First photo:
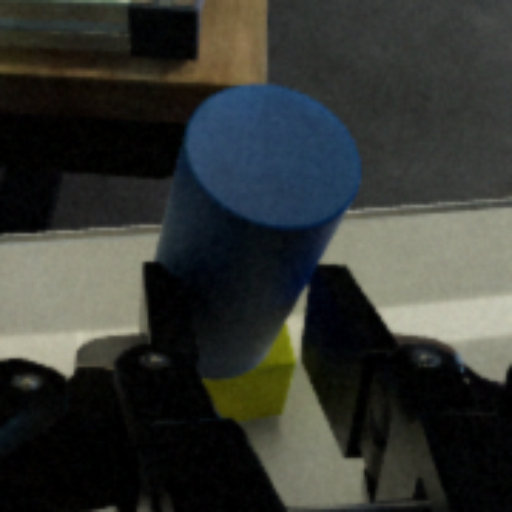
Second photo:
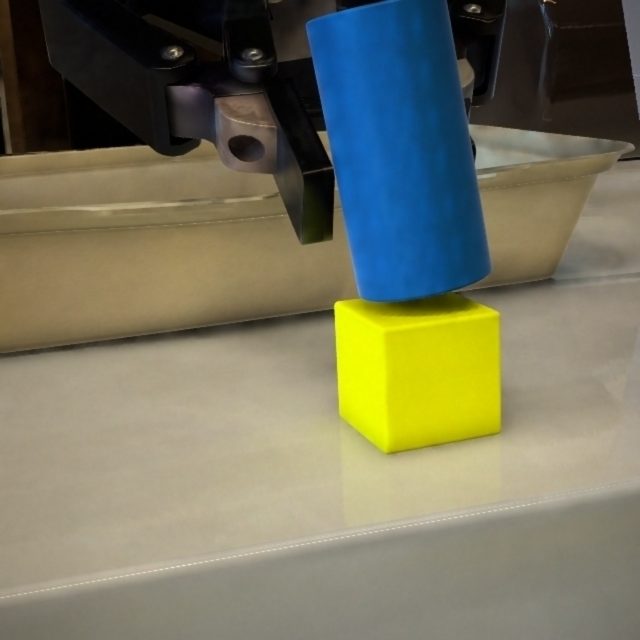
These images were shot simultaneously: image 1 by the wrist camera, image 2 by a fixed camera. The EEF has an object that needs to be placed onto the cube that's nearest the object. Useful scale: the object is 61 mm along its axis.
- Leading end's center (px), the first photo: (210, 318)
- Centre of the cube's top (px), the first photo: (224, 318)
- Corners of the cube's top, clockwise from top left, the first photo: (153, 274), (271, 259), (298, 363), (171, 381)
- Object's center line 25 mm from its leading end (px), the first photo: (233, 262)
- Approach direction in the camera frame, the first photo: [0.02, 0.64, 0.77]
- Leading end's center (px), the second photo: (425, 284)
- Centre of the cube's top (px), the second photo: (414, 305)
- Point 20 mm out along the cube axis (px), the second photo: (412, 216)
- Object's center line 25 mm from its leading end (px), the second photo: (403, 173)
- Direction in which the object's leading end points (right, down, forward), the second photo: [0.21, 0.96, 0.20]
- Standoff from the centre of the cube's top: 4.0 mm
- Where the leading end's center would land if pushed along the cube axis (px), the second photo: (426, 301)
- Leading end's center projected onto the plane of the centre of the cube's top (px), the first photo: (209, 327)
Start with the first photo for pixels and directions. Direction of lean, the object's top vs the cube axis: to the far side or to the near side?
Near side
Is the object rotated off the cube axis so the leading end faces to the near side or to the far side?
Far side
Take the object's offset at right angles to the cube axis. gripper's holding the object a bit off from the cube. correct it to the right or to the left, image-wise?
to the right
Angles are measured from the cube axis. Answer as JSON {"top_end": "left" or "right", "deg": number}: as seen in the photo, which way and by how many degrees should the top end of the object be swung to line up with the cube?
{"top_end": "left", "deg": 9}
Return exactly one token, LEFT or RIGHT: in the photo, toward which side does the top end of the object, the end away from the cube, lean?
RIGHT
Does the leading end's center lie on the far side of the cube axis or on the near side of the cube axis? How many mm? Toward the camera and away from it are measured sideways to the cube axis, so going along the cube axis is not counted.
2.7 mm to the near side
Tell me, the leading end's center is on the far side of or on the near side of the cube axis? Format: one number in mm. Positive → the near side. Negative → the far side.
+2.7
